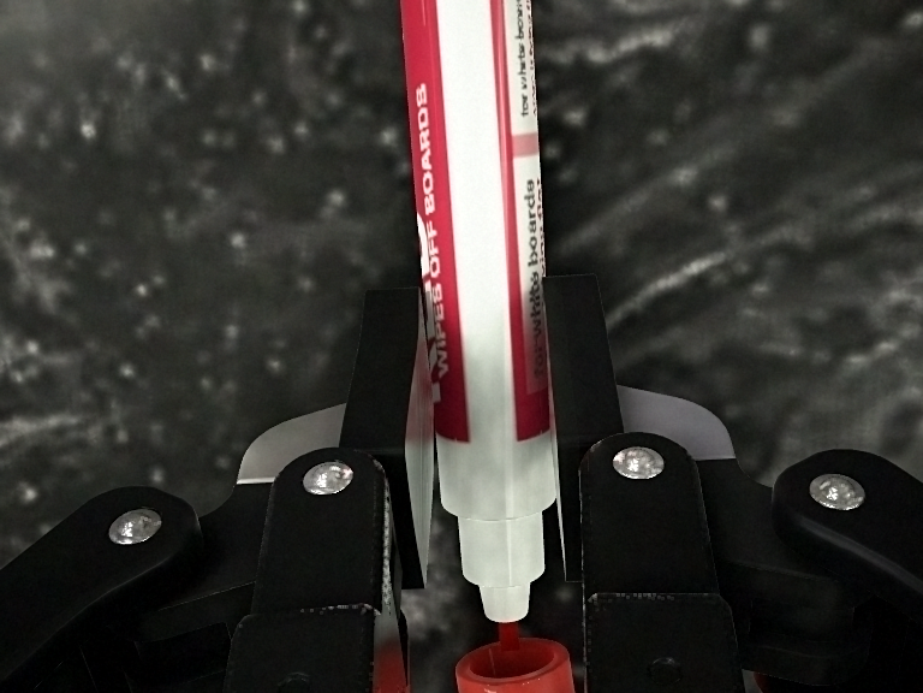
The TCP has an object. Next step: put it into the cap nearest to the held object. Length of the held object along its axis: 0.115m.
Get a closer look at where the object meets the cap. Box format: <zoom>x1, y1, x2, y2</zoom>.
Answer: <zoom>300, 363, 630, 693</zoom>
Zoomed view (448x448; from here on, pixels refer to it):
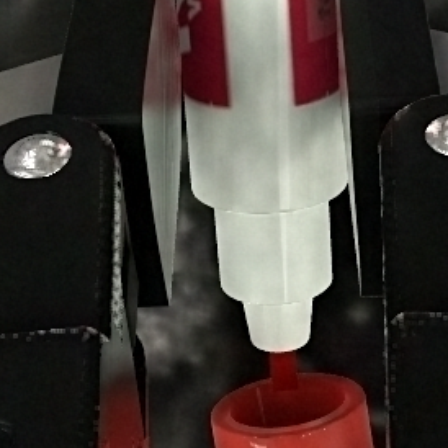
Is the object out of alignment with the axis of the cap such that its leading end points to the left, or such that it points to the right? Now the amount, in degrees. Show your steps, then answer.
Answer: Leading end at [284, 384]
30 mm back along its center line: [266, 126]
If it were straight, that would be at [241, 120]
The difference has a component of 23.2 px to the right
At about 9.33 px/mm, that's 23.2 / 9.33 = 2.5 mm
Its rear end leans asin(2.5 / 30) = 5° that way, so its leading end points to the left
So: 5° left
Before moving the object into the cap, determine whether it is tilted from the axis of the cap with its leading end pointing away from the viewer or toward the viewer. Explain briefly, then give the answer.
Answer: If it were straight, the object would be seen about 69° from end-on
It's seen about 62° from end-on
Its rear end leans 69 - 62 = 7° toward the viewer, so its leading end points away from the viewer
So: away
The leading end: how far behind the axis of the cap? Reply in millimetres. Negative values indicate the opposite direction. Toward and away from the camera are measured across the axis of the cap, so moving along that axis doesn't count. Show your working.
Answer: Leading end at [284, 384], cap at [287, 402]
Gap along the axis ≈ 1.5 mm
Pushed straight in, it lands at [286, 397]
Its miss has a component of 5.7 px away from the viewer
Scale that way ≈ 3.49 px/mm
Offset = 5.7 / 3.49 = 1.6 mm
So: 1.6
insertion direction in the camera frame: [0.16, 0.98, 0.10]
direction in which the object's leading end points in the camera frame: [0.07, 0.97, 0.22]
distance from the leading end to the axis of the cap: 1.6 mm
